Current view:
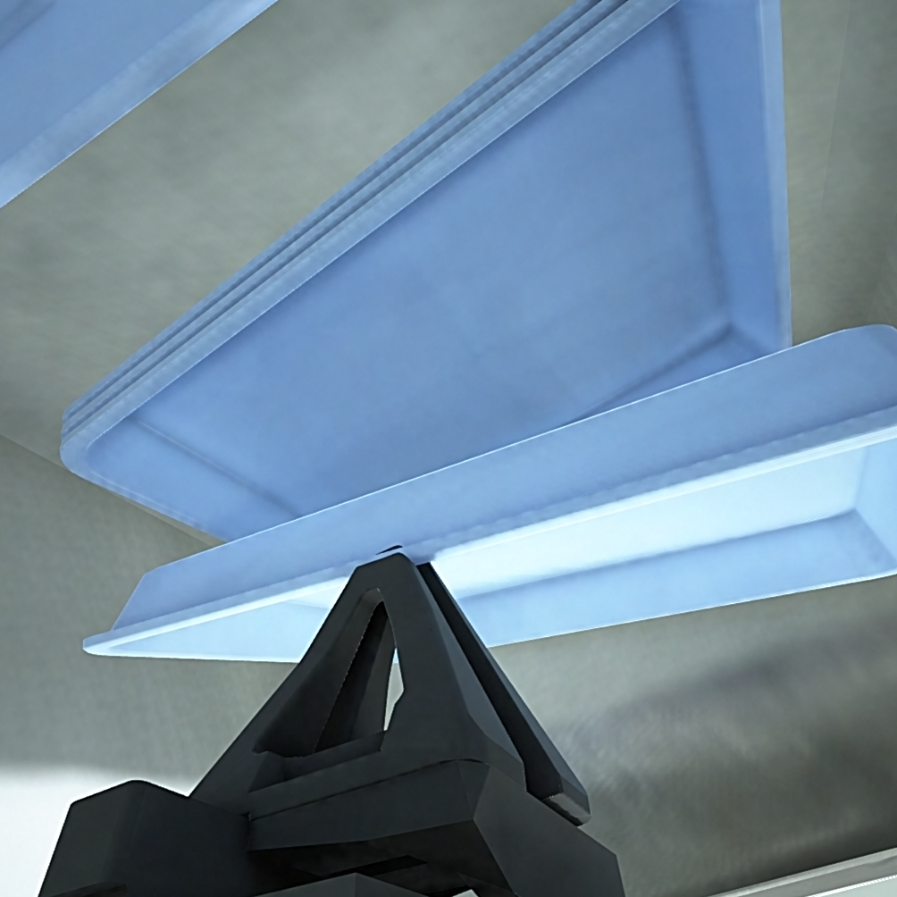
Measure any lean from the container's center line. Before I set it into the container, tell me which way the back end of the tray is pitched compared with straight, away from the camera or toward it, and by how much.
Away from the camera by 12°

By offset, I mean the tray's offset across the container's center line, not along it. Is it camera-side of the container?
No.

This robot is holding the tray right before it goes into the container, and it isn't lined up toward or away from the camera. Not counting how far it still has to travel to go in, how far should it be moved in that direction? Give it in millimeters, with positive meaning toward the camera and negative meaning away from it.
+8.4 mm

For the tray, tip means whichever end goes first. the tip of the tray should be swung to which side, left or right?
left

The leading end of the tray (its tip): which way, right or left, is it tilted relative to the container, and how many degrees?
Right, 10°

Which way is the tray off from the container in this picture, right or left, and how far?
Right, 1.1 mm
